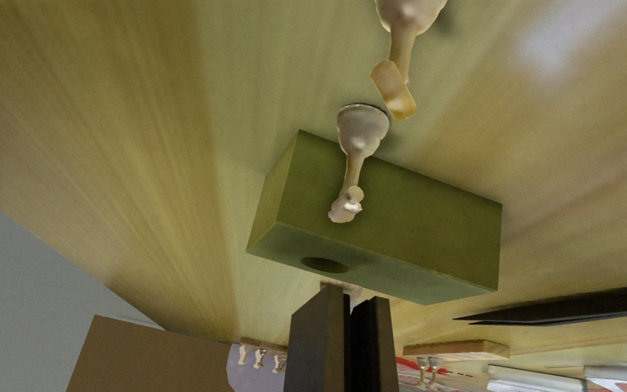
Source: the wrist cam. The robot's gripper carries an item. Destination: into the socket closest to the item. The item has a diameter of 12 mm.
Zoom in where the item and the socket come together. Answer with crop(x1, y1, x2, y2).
crop(260, 190, 420, 350)
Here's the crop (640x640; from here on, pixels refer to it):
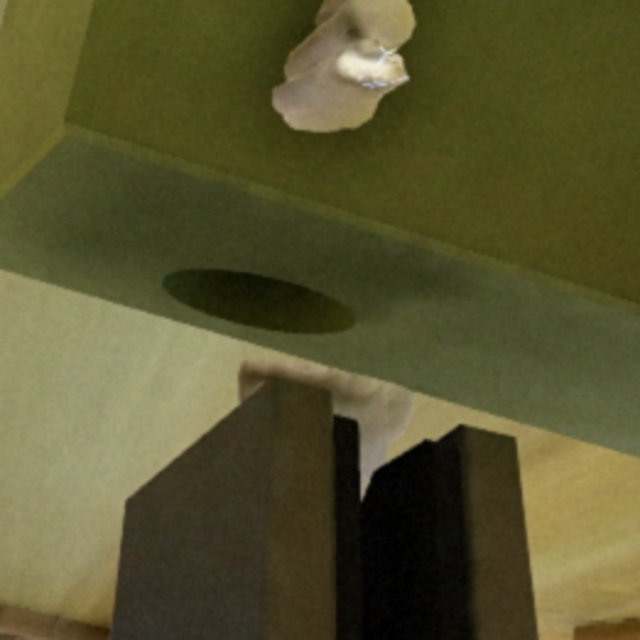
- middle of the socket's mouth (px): [258, 302]
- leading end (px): [327, 378]
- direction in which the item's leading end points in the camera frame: [0.19, -0.94, 0.28]
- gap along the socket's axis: 5.0 mm
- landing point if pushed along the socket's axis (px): [340, 308]
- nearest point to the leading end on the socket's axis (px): [244, 371]
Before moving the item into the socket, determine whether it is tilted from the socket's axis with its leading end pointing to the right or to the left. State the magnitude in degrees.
left, 1 deg
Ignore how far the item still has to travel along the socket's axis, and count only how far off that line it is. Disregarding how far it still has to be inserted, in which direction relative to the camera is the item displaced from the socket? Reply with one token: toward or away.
toward
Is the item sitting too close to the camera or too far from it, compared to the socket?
Too close
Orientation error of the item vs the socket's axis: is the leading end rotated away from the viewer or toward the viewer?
toward
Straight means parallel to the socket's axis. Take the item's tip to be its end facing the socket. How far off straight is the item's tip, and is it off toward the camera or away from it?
7°, toward the camera
